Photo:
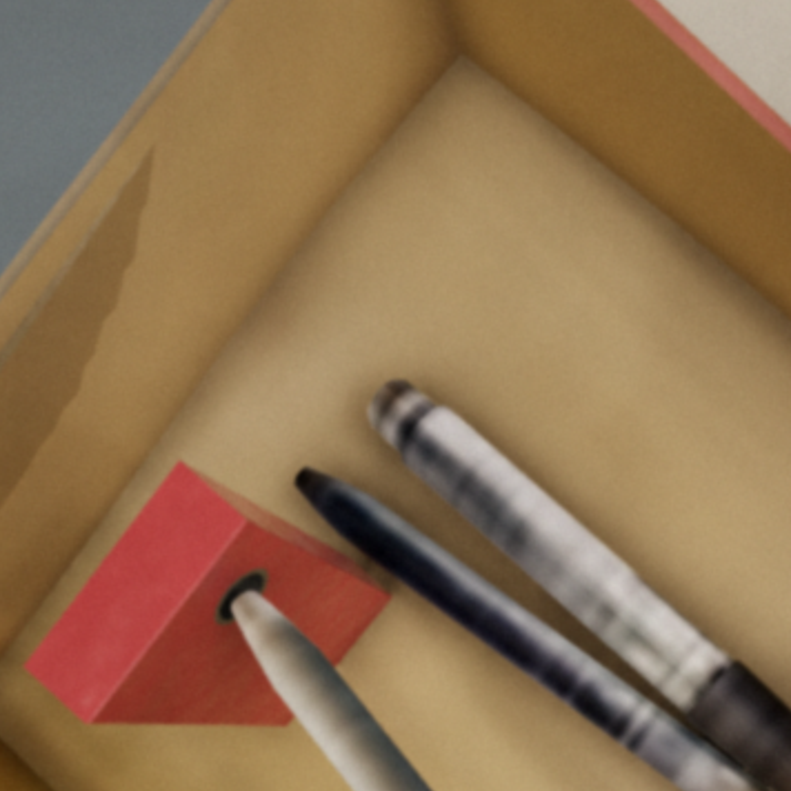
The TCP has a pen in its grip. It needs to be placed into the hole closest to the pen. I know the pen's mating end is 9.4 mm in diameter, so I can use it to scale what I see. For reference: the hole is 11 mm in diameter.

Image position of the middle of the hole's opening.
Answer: (241, 597)
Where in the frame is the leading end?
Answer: (244, 601)
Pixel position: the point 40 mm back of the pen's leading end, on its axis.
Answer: (372, 765)
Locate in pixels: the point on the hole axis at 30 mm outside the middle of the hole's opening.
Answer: (358, 701)
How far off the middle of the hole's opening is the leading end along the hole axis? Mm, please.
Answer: 2.5 mm
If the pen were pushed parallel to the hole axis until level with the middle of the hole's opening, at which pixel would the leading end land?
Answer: (234, 592)
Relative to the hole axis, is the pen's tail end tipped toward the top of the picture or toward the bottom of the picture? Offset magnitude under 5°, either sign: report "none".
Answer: down
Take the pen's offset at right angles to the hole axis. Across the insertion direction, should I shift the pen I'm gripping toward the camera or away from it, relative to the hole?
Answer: I should shift it away from the camera.
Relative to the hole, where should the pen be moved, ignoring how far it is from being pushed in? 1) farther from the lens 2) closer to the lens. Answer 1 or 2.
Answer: 1
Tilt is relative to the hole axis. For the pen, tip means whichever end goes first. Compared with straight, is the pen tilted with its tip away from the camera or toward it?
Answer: It's tilted with its tip away from the camera.
